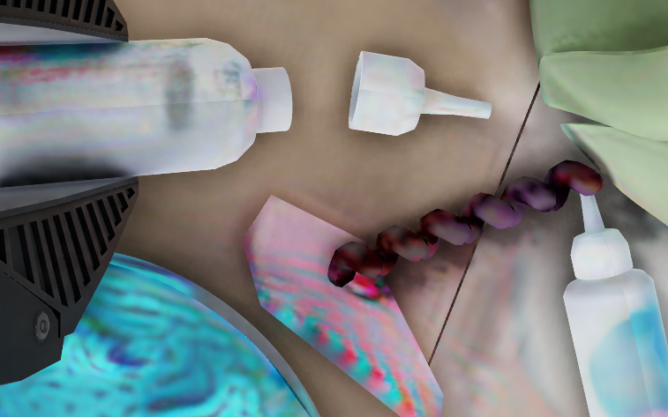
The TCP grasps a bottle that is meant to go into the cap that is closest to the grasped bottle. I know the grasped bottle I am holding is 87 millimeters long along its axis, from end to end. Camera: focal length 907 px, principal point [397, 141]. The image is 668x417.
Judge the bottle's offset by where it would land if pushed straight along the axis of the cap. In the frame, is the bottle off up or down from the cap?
down
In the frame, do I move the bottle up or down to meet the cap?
up
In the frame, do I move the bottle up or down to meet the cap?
up
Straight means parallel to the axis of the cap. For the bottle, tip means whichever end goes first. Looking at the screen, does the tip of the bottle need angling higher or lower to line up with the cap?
Lower
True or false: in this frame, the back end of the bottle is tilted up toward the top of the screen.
False
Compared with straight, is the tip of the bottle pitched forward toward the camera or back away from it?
The tip is pitched back away from the camera.
